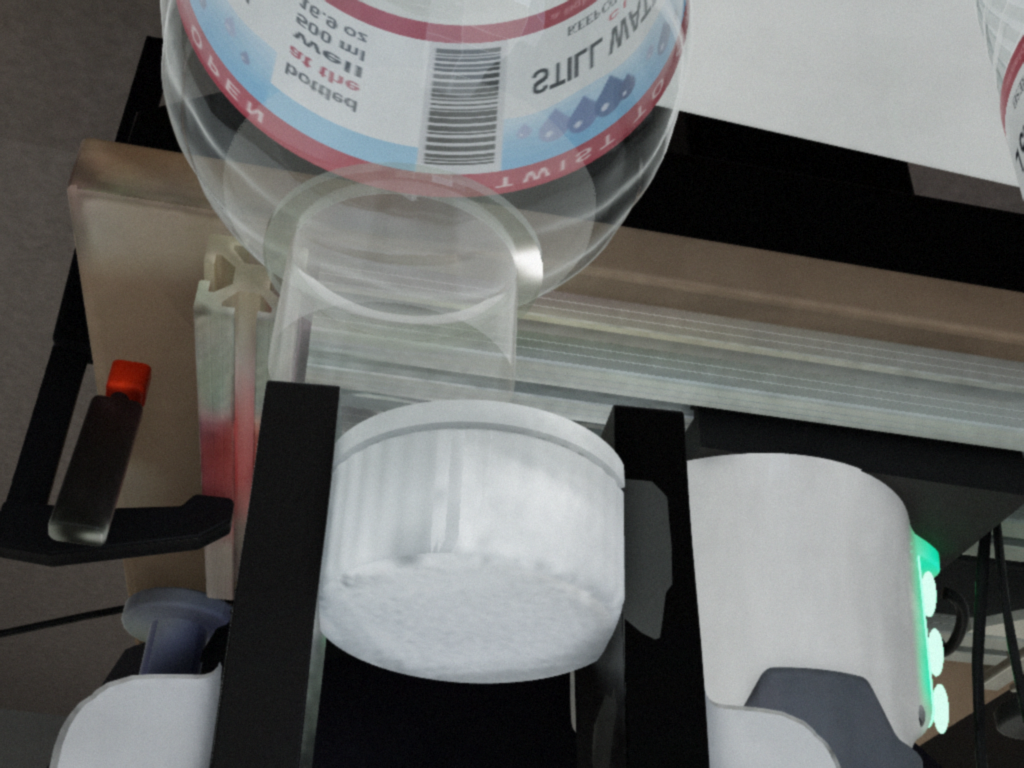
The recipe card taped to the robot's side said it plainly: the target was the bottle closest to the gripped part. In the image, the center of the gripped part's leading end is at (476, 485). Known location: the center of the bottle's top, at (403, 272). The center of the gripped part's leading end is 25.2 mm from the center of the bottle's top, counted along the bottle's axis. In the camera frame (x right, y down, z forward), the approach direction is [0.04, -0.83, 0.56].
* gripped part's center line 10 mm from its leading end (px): (470, 582)
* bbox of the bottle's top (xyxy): [261, 172, 543, 354]
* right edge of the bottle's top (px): (542, 285)
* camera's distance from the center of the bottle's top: 12.6 cm
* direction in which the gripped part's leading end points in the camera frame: [0.03, -0.82, 0.58]
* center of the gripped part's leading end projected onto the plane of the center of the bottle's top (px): (489, 277)
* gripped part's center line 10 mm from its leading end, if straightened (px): (470, 583)
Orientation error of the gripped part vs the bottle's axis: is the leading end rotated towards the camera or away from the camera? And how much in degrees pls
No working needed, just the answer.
away, 1°
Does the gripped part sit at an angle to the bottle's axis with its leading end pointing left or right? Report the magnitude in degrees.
0°
